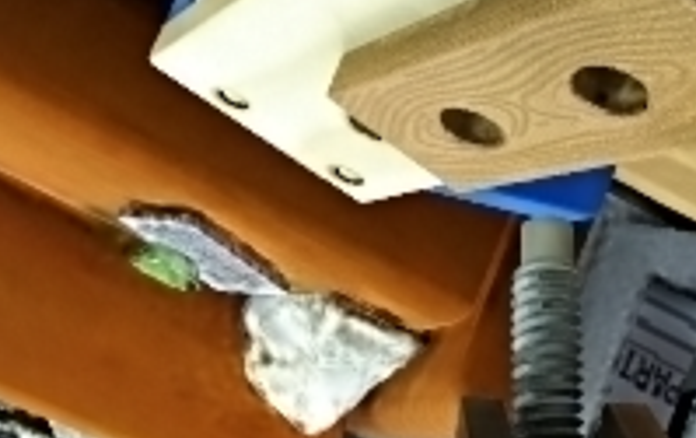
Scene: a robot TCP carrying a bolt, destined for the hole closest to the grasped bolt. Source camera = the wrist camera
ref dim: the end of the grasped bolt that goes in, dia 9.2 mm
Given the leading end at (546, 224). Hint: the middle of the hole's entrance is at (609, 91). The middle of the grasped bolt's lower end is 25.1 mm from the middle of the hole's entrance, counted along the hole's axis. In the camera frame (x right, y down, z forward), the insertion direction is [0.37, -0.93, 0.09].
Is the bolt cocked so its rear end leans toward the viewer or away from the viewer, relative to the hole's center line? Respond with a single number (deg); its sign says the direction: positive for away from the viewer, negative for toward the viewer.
-4

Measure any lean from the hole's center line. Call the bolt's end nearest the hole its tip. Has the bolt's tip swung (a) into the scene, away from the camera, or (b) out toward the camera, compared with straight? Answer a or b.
a

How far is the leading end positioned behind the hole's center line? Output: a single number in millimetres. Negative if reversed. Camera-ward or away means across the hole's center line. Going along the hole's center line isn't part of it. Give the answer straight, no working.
0.7

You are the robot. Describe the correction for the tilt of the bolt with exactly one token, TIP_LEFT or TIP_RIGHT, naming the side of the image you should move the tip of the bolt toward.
TIP_RIGHT

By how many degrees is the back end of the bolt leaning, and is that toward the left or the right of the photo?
20°, toward the right.

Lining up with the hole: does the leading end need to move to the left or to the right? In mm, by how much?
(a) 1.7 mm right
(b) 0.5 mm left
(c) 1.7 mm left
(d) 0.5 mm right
a

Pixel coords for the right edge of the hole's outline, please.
(646, 104)

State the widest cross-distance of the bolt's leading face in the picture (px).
52

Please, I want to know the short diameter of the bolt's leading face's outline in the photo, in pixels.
22

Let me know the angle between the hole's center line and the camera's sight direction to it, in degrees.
60

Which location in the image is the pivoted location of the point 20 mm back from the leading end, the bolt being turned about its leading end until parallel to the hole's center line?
(504, 334)

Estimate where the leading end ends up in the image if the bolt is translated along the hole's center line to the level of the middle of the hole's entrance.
(598, 90)
